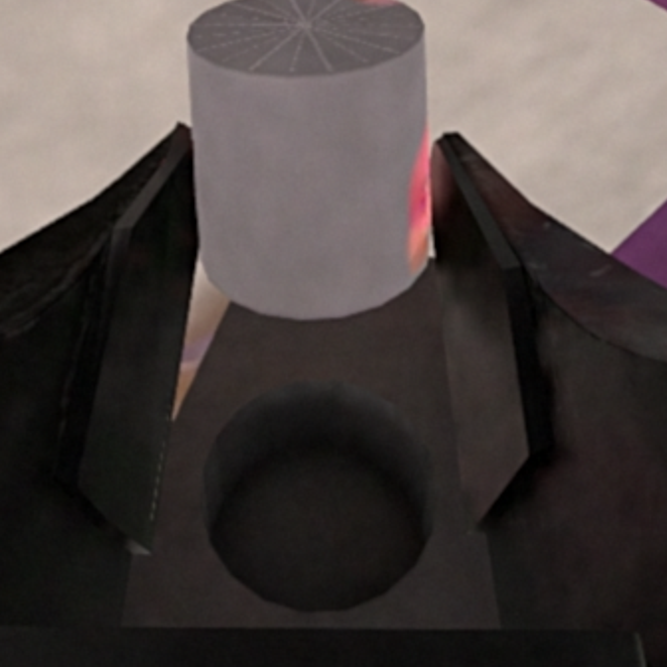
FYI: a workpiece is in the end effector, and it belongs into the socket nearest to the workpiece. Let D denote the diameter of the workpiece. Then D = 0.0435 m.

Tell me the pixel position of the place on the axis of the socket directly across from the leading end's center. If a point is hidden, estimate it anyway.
(325, 305)
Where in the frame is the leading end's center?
(315, 239)
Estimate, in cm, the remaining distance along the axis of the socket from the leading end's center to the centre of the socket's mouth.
5.42 cm
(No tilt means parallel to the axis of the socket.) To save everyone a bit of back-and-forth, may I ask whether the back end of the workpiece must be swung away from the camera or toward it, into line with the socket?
Toward
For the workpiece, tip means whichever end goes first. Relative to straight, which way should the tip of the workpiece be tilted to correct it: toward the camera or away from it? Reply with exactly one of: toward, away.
away
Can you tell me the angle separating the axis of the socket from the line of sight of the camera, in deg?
30°
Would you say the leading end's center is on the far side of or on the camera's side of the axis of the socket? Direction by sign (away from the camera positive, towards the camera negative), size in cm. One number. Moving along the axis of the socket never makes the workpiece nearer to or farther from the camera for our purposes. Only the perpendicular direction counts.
1.60
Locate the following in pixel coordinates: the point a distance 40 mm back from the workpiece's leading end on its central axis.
(306, 46)
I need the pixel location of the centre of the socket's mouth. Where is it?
(319, 481)
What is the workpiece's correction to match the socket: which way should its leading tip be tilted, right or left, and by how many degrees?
Left, 3 degrees
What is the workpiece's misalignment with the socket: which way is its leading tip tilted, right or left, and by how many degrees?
Right, 3 degrees
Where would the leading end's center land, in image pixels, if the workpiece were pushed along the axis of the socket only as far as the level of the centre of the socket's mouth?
(311, 412)
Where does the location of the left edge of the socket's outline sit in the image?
(200, 479)
